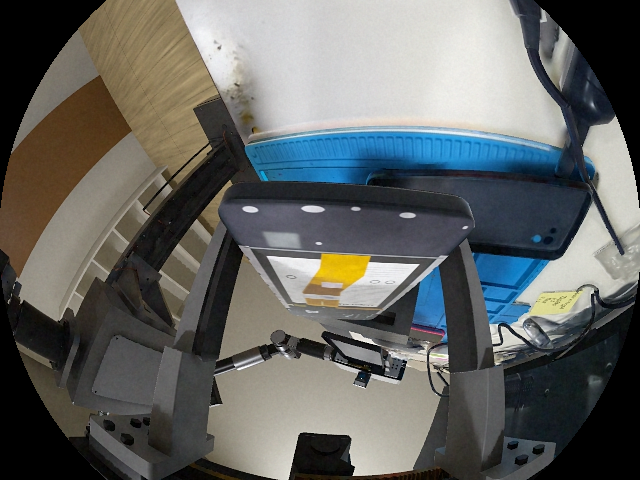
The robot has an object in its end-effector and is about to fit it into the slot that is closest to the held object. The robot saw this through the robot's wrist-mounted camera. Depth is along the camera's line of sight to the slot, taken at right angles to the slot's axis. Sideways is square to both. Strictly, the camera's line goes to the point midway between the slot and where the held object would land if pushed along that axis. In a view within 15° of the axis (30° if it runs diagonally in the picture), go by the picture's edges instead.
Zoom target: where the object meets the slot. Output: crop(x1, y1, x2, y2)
crop(30, 80, 390, 440)
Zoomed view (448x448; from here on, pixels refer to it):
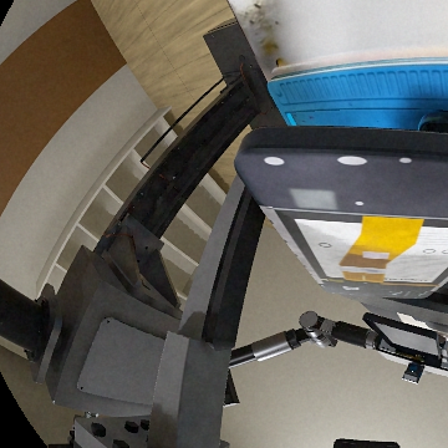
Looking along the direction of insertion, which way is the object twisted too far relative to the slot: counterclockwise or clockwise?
counterclockwise
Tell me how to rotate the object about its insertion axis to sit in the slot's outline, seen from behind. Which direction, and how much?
Clockwise, 16.5 degrees
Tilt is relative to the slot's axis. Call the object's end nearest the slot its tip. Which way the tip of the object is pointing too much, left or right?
It points too much to the left.
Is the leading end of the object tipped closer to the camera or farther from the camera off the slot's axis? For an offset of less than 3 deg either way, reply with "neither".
Farther
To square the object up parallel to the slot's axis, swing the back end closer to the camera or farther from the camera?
Farther
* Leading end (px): (375, 292)
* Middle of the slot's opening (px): (405, 287)
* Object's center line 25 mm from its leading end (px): (377, 285)
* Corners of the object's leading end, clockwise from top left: (332, 283), (420, 289), (420, 298), (331, 293)
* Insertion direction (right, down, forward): [0.29, 0.62, 0.73]
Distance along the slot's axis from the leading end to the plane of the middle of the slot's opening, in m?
Can't tell exactly from this far: roughly 0.0120 to 0.0360 m. A closer look would settle it.
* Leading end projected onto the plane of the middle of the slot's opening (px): (382, 300)
